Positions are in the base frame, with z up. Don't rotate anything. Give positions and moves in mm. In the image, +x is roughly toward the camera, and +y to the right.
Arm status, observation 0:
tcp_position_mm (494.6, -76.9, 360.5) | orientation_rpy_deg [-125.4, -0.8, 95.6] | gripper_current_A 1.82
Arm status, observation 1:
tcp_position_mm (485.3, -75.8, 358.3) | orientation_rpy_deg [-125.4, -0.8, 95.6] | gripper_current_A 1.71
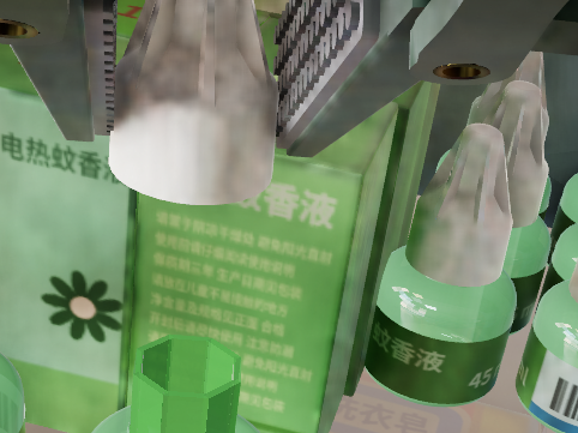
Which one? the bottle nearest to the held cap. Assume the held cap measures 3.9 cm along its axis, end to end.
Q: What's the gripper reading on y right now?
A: -75.8

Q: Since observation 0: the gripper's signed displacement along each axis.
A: (-9.3, 1.1, -2.2)

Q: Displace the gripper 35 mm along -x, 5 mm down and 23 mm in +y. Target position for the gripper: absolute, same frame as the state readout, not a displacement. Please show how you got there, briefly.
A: Now at (485.3, -75.8, 358.3)
Move by (-35.0, 23.0, -5.0)
x: 485.3 - 35.0 = 450.3
y: -75.8 + 23.0 = -52.8
z: 358.3 - 5.0 = 353.3
Answer: (450.3, -52.8, 353.3)
